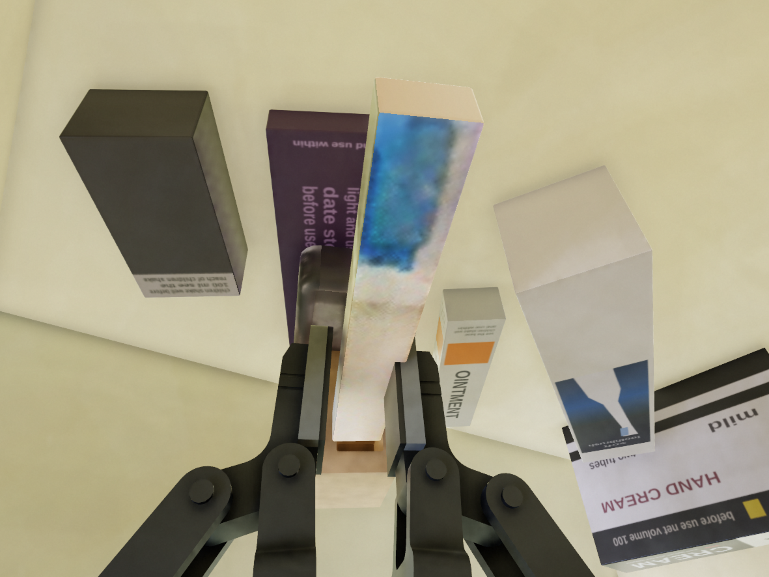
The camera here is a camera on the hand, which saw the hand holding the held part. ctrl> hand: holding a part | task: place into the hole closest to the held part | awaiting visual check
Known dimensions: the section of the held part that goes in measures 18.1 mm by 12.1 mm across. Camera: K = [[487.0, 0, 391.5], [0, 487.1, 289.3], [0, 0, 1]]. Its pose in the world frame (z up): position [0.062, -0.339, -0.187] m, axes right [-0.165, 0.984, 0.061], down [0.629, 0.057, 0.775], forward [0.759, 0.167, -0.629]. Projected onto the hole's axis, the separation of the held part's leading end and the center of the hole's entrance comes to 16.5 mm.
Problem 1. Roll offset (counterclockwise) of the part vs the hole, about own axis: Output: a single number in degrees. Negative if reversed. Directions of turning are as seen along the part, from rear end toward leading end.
1

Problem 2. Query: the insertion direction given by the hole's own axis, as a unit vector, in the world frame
[1.00, 0.00, 0.00]

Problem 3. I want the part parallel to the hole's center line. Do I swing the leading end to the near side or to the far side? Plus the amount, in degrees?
0°

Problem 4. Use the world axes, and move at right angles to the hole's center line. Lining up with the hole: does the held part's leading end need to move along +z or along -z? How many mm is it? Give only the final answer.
-z, 3.2 mm

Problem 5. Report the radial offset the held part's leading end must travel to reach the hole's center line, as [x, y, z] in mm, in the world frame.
[0.0, 3.3, -3.2]

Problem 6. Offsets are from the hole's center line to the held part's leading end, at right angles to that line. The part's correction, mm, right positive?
2.4 mm

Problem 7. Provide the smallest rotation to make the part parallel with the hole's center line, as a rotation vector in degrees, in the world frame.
[0, 1, -1]

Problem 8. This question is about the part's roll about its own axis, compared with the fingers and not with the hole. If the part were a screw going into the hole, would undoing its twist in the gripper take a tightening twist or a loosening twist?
It would take a tightening twist of 3 degrees.

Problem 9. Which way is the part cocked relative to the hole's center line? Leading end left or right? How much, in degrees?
Right, 1°

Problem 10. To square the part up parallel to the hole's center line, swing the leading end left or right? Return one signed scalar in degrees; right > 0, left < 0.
-1

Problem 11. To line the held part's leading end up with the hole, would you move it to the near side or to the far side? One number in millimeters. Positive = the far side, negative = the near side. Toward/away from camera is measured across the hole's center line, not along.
4.0

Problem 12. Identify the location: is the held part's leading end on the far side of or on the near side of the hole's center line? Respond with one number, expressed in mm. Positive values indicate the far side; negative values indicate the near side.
-4.0

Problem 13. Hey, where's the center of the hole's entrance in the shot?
[359, 435]

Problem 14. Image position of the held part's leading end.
[356, 426]

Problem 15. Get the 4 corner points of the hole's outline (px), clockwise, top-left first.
[336, 420], [381, 421], [383, 451], [336, 451]

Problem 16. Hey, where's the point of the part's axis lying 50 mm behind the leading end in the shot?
[372, 355]

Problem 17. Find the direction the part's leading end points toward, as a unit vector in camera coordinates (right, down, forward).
[-0.15, 0.64, 0.76]

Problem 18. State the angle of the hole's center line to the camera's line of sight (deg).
24°

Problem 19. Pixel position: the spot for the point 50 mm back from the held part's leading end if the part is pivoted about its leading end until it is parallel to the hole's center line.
[374, 356]

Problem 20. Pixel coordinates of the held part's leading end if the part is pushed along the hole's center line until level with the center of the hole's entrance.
[351, 443]

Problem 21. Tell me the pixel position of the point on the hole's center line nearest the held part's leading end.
[364, 418]
